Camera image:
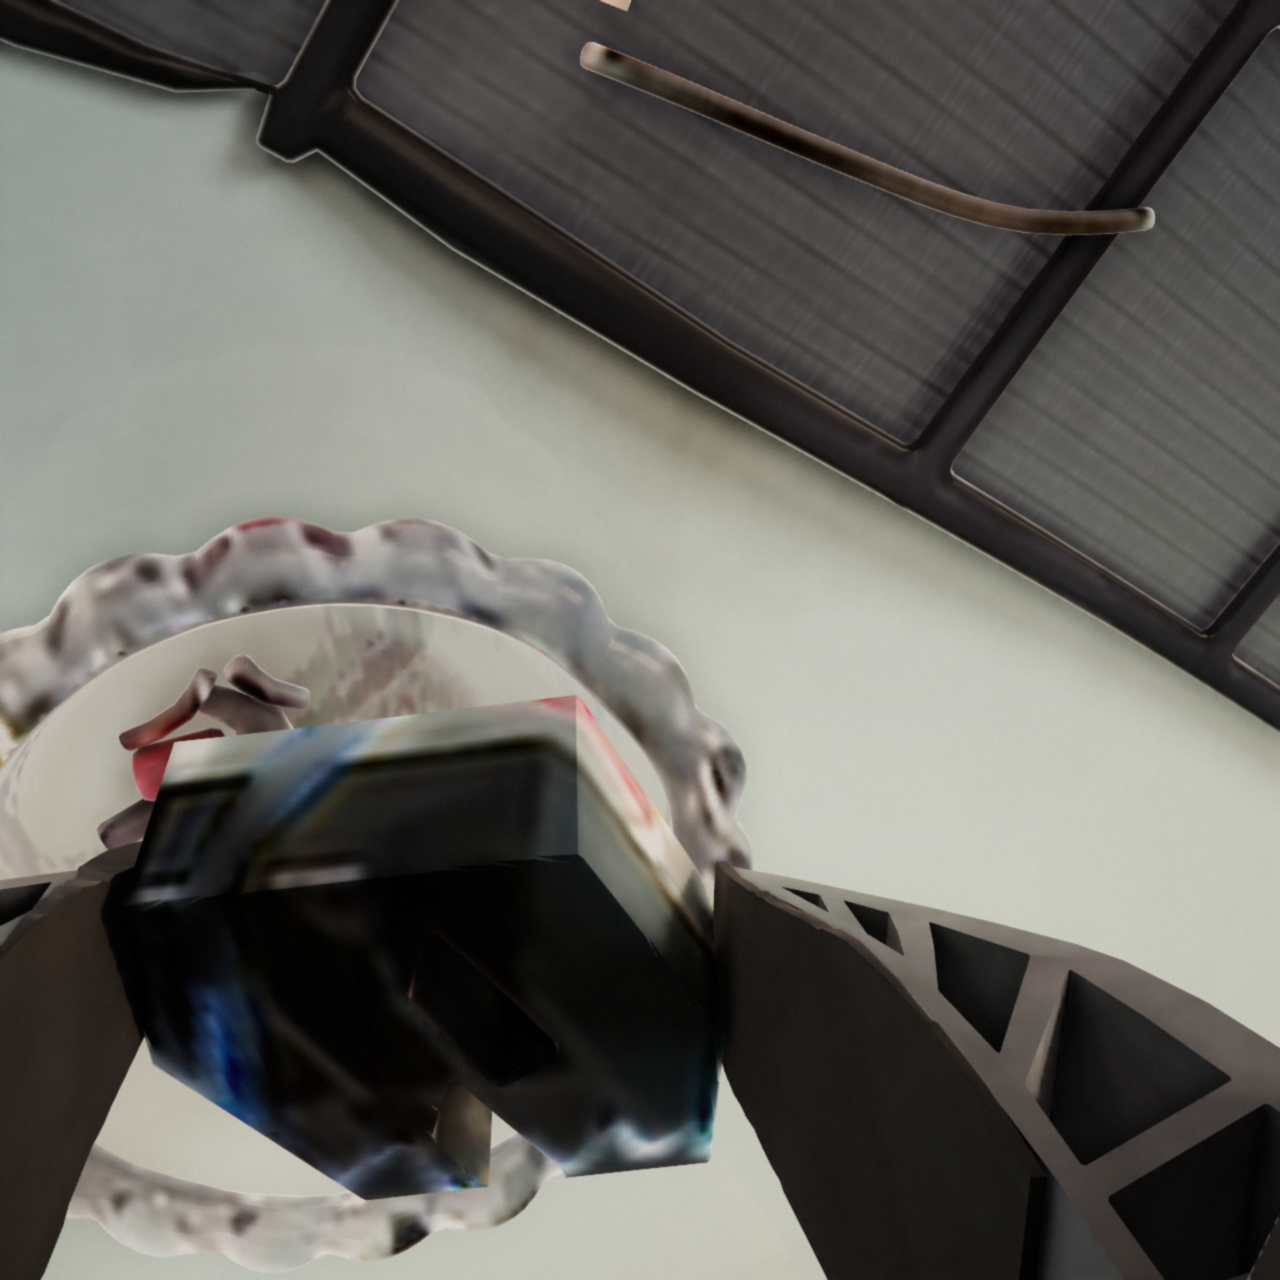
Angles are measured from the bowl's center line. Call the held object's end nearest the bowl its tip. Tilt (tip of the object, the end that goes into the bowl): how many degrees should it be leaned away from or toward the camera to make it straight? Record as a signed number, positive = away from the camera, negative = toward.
15°
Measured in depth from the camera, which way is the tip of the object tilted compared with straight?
Toward the camera
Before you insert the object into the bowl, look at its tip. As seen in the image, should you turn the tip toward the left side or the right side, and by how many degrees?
The left side, 9 degrees
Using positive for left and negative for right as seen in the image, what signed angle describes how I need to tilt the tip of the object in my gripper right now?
9°
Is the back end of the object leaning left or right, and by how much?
Left, 9°
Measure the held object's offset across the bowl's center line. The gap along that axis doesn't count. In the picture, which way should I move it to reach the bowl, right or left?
left
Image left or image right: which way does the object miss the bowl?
Image right
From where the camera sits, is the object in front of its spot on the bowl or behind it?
in front
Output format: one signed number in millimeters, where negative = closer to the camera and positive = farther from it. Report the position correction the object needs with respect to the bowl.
12
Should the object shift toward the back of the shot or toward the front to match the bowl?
Toward the back
